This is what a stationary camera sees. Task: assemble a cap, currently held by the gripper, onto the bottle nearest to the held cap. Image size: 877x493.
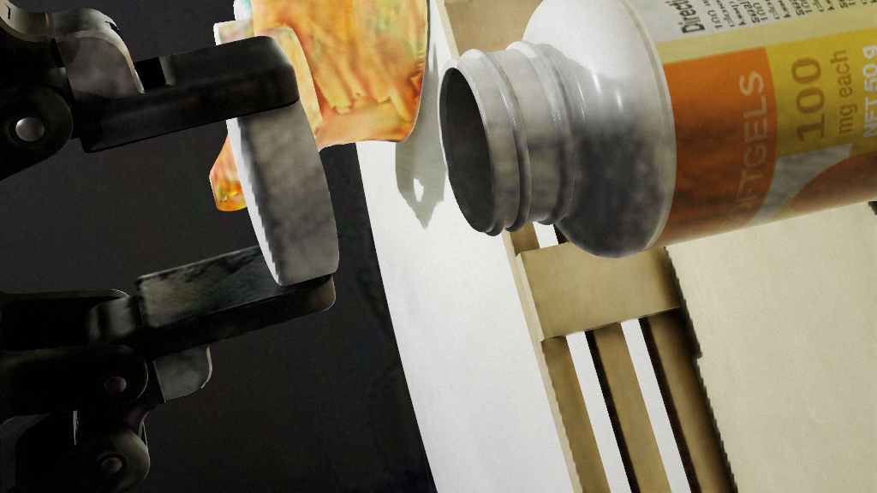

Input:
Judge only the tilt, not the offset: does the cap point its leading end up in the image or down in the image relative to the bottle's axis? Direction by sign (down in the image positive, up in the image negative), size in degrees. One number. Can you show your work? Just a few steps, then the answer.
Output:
Leading end at (306,172)
10 mm back along its center line: (256,185)
If it were straight, that would be at (255,182)
The difference has a component of 3.5 px down in the image
At about 5.18 px/mm, that's 3.5 / 5.18 = 0.7 mm
Its tail end leans asin(0.7 / 10) = 4° that way, so its leading end points up in the image
So: -4
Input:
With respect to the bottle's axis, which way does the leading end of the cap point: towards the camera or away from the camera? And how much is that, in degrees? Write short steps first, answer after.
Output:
If it were straight, the cap would be seen about 83° from end-on
It's seen about 81° from end-on
Its tail end leans 83 - 81 = 2° towards the camera, so its leading end points away from the camera
So: Away, 2°
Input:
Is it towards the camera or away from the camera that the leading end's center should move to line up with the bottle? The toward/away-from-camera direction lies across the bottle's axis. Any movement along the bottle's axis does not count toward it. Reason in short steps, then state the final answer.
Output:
Leading end at (306,172), bottle at (463,147)
Gap along the axis ≈ 31.3 mm
Pushed straight on, it lands at (457,144)
Its miss has a component of 5.6 px away from the camera
Scale that way ≈ 1.36 px/mm
Offset = 5.6 / 1.36 = 4.1 mm
So: Towards
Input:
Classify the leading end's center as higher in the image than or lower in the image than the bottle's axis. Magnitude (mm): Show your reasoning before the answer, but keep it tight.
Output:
Leading end at (306,172), bottle at (463,147)
Gap along the axis ≈ 31.3 mm
Pushed straight on, it lands at (457,144)
Its miss has a component of 3.8 px up in the image
Scale that way ≈ 4.98 px/mm
Offset = 3.8 / 4.98 = 0.8 mm
So: Higher, 0.8 mm
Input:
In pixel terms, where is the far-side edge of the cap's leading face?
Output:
(291,175)
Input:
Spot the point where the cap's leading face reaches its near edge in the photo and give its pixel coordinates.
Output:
(323,169)
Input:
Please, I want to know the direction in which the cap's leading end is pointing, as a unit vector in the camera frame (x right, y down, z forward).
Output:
[0.93, -0.27, 0.26]
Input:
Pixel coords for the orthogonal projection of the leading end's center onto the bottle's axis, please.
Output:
(309,176)
